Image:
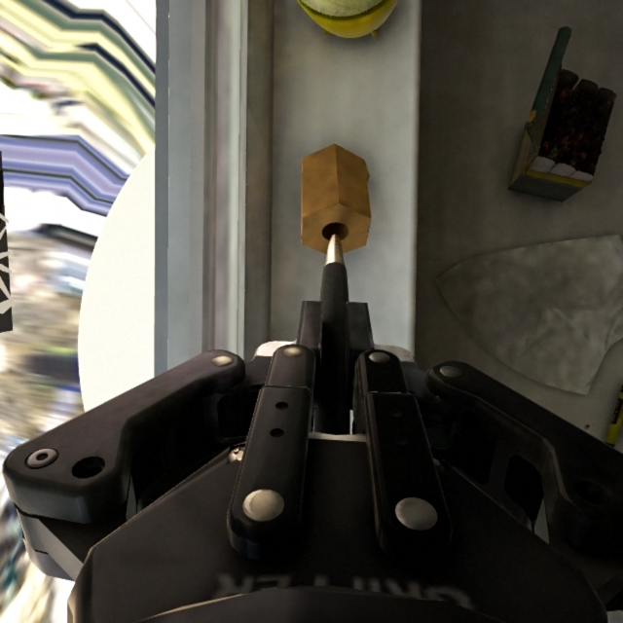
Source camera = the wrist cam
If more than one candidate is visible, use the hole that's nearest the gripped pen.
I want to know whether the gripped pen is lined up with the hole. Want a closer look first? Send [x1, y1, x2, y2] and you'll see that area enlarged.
[270, 190, 390, 310]
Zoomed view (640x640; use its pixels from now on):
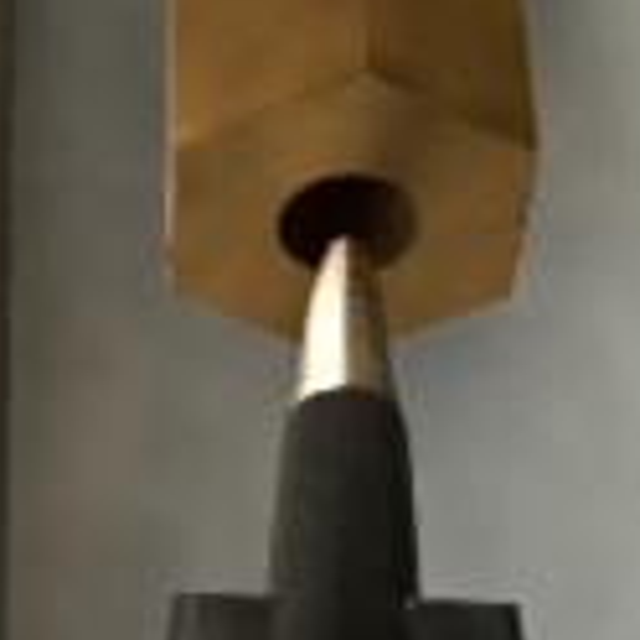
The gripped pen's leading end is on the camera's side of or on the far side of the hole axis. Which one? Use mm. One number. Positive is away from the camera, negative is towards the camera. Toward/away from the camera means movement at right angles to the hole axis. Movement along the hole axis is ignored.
-1.8
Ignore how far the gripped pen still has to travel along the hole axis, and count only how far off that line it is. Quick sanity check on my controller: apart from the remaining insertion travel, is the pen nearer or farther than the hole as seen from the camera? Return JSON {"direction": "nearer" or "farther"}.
{"direction": "nearer"}
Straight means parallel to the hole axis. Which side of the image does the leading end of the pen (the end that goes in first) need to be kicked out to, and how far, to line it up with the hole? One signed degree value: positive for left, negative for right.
3°
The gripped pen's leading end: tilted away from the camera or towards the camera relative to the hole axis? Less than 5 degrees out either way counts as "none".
away
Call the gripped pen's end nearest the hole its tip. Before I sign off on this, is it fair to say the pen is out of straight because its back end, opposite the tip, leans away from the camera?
No
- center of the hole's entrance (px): (348, 225)
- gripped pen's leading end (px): (347, 252)
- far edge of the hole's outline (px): (351, 275)
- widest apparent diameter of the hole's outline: 143 px
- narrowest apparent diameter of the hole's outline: 100 px
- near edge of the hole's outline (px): (345, 174)
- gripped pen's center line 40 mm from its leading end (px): (341, 581)
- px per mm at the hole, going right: 11.6
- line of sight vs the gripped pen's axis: 37 degrees
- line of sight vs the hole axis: 46 degrees
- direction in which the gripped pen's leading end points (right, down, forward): [0.04, -0.71, 0.70]
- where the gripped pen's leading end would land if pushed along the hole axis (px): (344, 211)
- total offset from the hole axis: 1.8 mm
